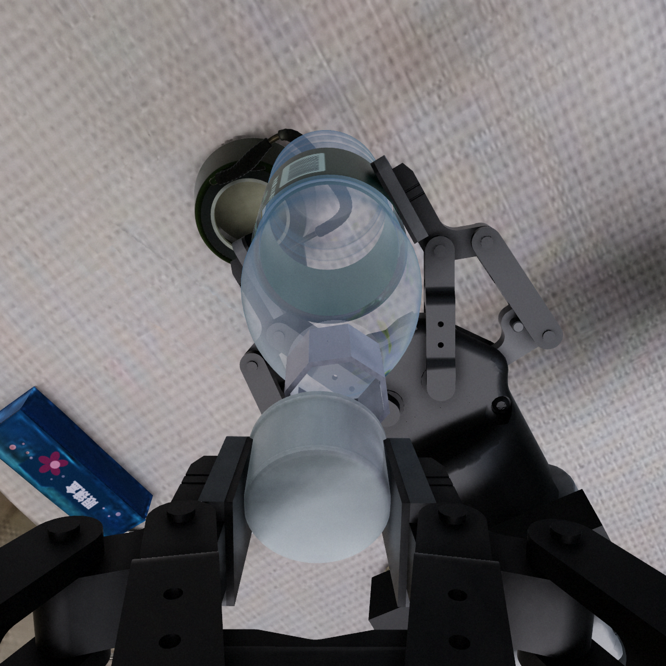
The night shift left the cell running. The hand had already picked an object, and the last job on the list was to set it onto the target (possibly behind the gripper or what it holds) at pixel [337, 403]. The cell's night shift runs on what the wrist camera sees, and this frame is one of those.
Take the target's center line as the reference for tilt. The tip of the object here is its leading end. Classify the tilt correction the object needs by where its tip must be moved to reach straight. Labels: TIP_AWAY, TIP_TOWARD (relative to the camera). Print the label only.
TIP_TOWARD

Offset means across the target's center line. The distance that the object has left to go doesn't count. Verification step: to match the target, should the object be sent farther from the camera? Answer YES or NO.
NO

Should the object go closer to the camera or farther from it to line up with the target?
Closer

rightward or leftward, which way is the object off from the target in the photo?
leftward

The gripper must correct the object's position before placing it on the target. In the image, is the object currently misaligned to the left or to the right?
To the left

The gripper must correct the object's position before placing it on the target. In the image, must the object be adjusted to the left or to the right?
To the right
